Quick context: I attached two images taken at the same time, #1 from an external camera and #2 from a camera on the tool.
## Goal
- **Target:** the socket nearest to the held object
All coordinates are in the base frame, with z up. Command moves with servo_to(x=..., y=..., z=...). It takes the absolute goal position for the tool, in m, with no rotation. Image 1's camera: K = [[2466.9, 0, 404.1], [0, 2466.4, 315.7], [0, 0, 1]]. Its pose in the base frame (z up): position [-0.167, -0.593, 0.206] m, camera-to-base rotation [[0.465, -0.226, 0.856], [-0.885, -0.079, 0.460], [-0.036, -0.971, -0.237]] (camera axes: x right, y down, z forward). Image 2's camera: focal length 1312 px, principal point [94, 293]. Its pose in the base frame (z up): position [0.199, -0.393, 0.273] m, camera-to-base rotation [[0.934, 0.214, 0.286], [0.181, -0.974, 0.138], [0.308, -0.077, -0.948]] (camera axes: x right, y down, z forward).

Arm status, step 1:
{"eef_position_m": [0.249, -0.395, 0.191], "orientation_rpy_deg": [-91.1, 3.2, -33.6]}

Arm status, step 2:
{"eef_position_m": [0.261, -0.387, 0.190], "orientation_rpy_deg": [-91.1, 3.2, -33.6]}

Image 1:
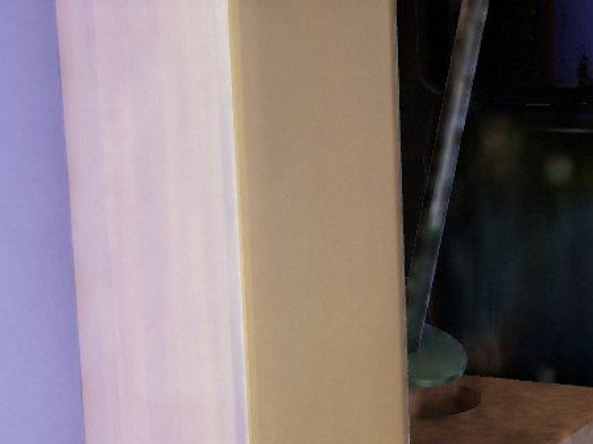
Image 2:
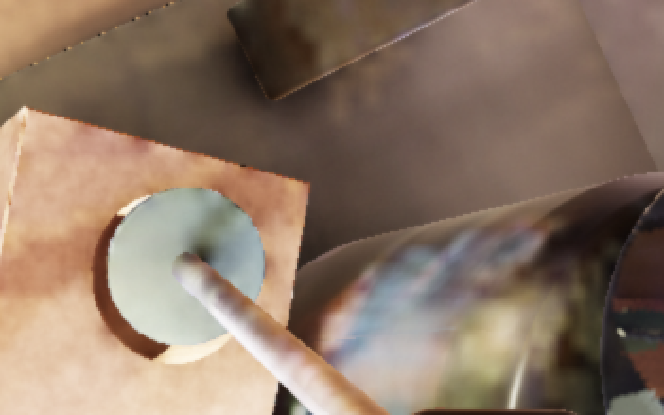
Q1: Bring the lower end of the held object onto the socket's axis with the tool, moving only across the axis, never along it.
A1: servo_to(x=0.263, y=-0.388, z=0.190)
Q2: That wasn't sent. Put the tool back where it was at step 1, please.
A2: servo_to(x=0.249, y=-0.395, z=0.191)
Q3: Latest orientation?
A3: [-91.1, 3.2, -33.6]
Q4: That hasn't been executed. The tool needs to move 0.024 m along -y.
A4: servo_to(x=0.261, y=-0.411, z=0.190)
